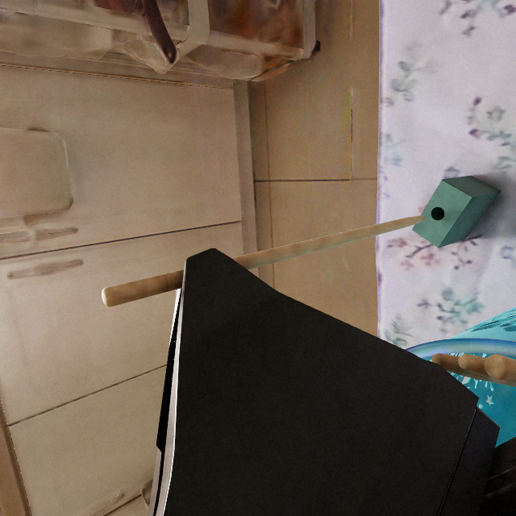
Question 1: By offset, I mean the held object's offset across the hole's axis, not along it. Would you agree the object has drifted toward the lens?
No

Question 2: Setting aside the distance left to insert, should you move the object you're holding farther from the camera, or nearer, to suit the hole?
Nearer

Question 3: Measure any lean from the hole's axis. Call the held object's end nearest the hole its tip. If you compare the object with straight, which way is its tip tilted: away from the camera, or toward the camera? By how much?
Away from the camera, 4 degrees
